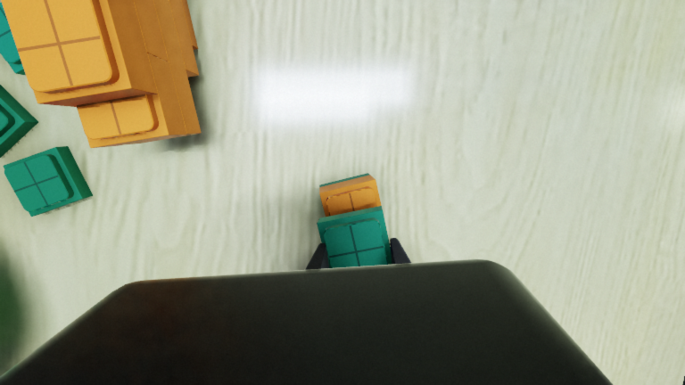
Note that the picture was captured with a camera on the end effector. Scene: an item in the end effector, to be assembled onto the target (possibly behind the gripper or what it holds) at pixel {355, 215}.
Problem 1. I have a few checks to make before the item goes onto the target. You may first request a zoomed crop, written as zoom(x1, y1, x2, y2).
zoom(270, 120, 440, 290)
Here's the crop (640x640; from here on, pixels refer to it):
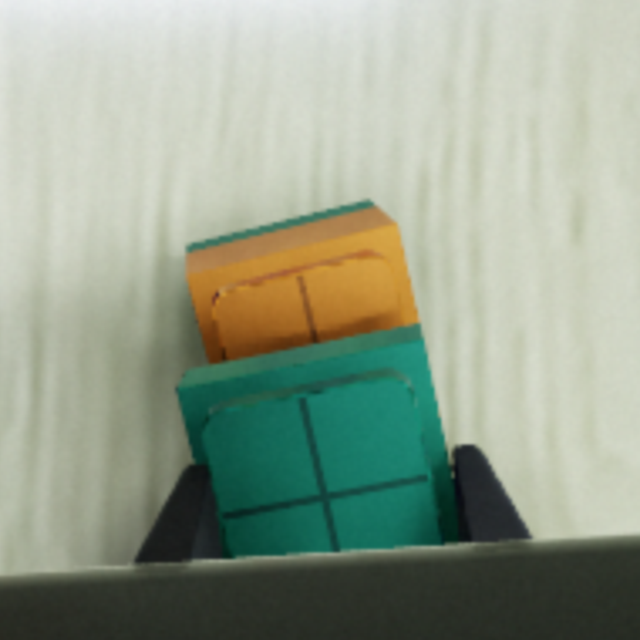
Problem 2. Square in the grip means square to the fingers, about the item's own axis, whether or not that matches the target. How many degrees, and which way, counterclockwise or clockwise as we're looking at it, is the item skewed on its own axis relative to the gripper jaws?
7.2 degrees counterclockwise
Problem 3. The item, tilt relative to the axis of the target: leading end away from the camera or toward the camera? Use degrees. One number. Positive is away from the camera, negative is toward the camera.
2.8
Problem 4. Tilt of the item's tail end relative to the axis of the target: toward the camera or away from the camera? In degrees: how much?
2.8 deg toward
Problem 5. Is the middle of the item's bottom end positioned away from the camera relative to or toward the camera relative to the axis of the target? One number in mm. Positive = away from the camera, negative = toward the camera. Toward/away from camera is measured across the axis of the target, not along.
8.9
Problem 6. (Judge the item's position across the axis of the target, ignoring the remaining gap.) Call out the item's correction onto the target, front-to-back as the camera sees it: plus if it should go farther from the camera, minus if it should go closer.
-8.9 mm
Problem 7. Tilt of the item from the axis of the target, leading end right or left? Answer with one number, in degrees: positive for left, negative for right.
-6.8
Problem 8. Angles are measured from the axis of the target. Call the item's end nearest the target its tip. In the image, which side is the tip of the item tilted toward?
Right
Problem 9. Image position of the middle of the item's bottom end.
(327, 459)
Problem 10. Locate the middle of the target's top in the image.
(320, 361)
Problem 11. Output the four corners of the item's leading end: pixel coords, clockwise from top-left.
(185, 370), (420, 322), (467, 548), (238, 590)
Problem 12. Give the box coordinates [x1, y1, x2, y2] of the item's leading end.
[185, 322, 467, 590]
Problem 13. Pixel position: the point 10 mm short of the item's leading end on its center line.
(325, 485)
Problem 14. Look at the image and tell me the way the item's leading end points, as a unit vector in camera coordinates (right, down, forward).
[0.06, -0.18, 0.98]
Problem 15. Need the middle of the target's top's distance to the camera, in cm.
18.4 cm
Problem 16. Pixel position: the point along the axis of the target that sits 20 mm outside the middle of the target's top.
(336, 400)
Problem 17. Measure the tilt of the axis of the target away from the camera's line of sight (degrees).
15.6
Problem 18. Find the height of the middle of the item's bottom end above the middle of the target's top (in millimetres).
15.0
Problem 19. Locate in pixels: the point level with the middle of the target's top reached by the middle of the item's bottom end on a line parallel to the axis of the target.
(316, 425)
